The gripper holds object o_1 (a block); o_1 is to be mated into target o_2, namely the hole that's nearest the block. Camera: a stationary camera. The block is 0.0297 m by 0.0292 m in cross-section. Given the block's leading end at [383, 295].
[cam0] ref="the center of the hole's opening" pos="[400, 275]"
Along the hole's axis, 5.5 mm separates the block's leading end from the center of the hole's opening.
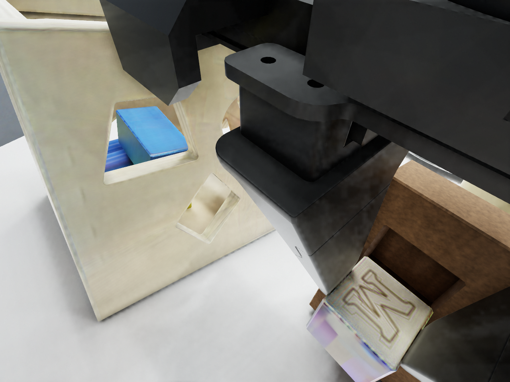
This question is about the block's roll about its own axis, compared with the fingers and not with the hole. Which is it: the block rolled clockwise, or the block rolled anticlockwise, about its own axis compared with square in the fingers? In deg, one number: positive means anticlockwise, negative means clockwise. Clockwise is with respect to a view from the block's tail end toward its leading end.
-1

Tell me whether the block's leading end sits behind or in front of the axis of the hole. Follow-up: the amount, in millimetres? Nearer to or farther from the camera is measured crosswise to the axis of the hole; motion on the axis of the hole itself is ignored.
Behind, 10 mm

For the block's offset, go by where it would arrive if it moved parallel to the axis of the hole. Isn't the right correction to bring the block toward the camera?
Yes

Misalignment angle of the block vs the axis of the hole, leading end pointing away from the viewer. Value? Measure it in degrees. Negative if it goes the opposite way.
-8

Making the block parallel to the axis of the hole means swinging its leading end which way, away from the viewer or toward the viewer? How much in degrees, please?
Away, 8 degrees

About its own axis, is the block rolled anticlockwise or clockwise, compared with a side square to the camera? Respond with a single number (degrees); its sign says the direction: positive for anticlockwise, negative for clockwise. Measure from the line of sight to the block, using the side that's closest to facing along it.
-3

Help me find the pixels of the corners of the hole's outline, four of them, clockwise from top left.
[384, 223], [467, 283], [416, 326], [352, 269]

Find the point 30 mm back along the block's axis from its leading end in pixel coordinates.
[341, 346]

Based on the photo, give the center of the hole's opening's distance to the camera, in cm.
13.5 cm

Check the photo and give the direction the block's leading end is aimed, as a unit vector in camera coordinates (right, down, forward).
[0.75, -0.43, 0.51]

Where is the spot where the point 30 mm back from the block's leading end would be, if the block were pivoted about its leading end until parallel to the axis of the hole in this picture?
[343, 339]

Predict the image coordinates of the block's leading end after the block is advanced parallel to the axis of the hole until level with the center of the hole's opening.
[389, 289]
